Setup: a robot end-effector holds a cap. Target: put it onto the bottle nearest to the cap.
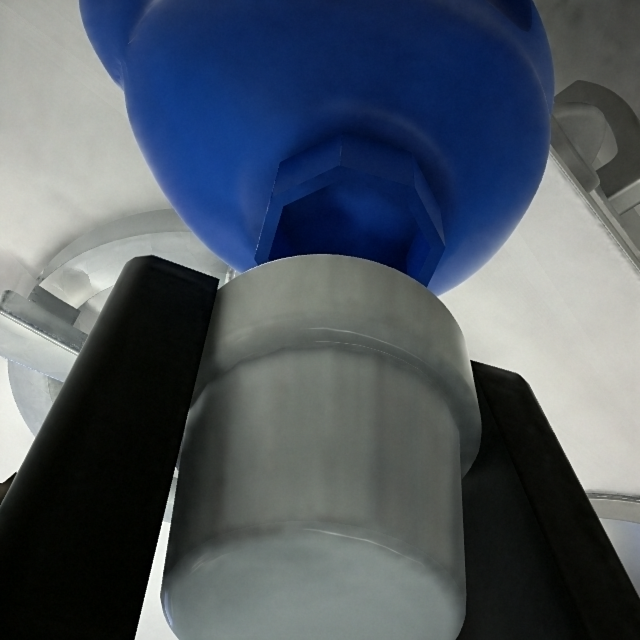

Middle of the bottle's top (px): [349, 254]
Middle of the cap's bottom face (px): [325, 371]
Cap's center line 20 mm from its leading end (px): [312, 572]
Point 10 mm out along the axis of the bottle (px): [346, 311]
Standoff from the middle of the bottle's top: 1.62 cm
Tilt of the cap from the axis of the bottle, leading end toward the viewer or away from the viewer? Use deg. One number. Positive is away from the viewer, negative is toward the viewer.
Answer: 0.4
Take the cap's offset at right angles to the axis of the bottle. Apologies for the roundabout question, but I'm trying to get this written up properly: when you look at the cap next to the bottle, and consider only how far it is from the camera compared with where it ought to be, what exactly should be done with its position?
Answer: Move it closer to the camera
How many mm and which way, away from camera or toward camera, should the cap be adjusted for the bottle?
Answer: 2.1 mm toward the camera.
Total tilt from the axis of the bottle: 0.5°
